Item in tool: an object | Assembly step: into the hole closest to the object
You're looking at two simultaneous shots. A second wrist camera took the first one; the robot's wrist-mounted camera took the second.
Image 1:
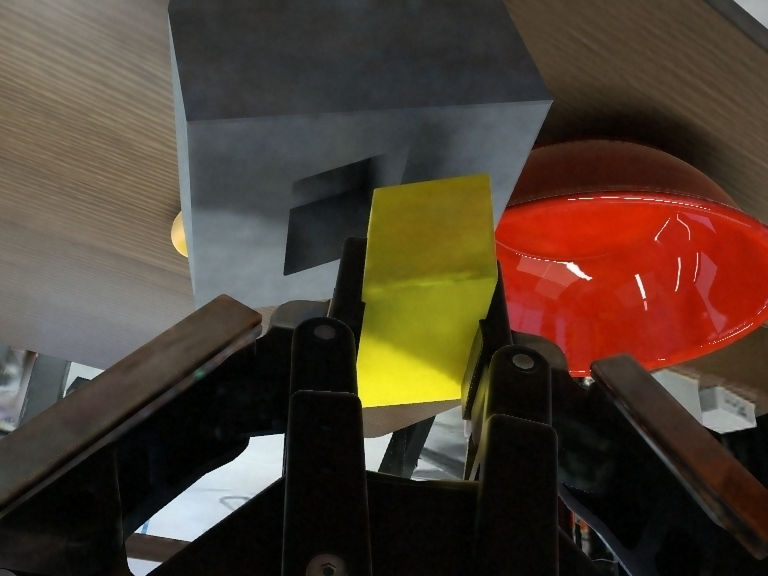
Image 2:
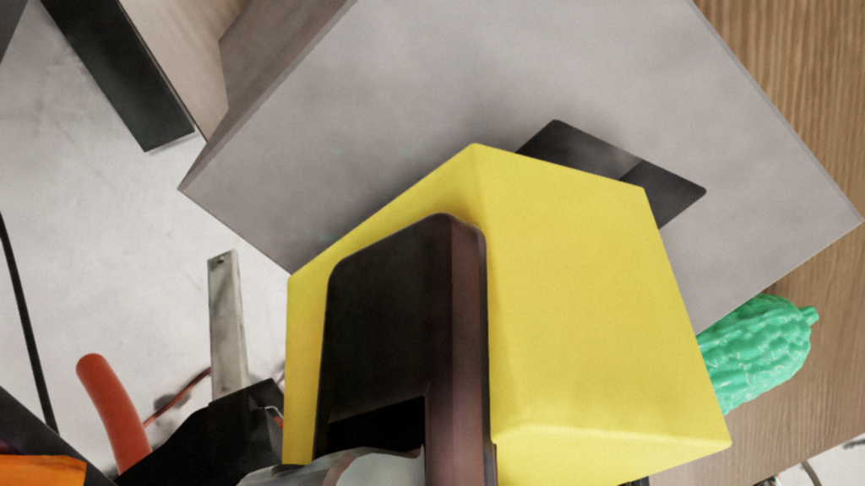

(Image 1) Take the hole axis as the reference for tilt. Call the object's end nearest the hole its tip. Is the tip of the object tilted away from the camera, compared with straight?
Yes
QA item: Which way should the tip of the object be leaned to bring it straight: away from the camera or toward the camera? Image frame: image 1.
The tip should be leaned 19° toward the camera.
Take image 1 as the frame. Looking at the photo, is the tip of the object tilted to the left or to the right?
To the right.
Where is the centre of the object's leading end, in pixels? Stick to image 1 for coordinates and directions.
x=418, y=242
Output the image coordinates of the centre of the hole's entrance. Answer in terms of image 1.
x=341, y=216
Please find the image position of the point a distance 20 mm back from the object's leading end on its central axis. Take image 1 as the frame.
x=415, y=295
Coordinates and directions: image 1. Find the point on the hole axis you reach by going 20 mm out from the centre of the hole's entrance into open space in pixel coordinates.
x=359, y=277
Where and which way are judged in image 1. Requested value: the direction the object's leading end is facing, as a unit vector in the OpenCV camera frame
[0.07, -0.67, 0.74]
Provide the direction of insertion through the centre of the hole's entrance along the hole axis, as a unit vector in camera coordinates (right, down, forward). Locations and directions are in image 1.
[-0.25, -0.82, 0.52]
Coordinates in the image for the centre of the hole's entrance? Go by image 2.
x=539, y=232
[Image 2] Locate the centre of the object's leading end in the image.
x=457, y=234
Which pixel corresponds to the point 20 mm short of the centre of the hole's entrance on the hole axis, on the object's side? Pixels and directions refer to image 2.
x=559, y=299
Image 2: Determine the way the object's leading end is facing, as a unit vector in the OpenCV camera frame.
[-0.11, -0.81, 0.58]
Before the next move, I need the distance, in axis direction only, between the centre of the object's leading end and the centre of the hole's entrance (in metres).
0.015
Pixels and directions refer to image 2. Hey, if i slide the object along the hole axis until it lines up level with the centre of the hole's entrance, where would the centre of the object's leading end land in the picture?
x=453, y=190
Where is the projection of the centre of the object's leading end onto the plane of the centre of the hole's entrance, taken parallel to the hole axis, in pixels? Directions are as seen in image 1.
x=403, y=199
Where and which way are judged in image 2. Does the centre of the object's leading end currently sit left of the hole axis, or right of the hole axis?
left
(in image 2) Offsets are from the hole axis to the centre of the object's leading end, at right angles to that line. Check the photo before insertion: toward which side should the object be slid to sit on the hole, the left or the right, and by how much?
The right, 13 mm
